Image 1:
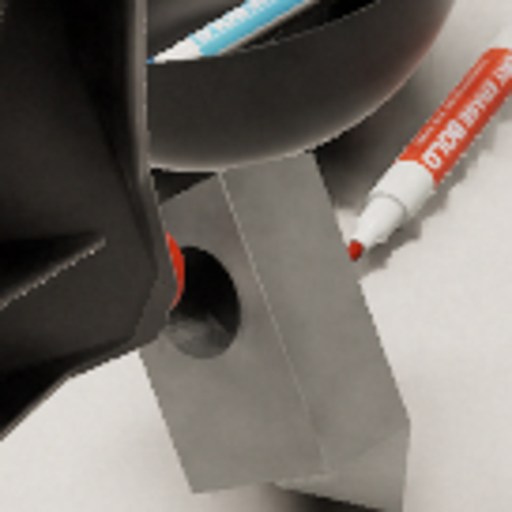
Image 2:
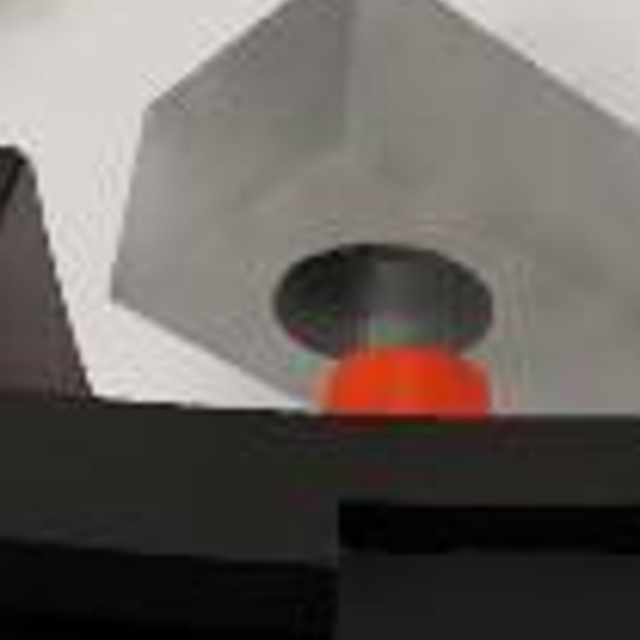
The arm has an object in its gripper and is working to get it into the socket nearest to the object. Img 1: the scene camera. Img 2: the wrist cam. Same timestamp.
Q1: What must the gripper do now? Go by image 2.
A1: Move the object 3.0 mm left and 16.2 mm to the far side. Then push it straight in.

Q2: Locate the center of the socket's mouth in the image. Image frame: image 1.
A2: (193, 303)

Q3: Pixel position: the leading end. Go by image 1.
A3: (151, 267)

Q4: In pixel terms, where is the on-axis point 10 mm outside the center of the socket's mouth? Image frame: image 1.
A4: (161, 314)

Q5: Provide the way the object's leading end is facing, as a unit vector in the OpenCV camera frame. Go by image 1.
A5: [0.73, -0.31, 0.61]

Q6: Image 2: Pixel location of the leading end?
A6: (408, 392)

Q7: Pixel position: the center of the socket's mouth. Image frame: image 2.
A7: (383, 309)

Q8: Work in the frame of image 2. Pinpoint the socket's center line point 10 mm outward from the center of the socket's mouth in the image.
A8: (379, 380)

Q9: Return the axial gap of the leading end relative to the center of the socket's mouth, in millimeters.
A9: 21.9 mm

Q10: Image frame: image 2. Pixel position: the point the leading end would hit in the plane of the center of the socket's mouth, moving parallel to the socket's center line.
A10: (414, 224)

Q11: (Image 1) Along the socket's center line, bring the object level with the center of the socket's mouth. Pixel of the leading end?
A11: (227, 245)
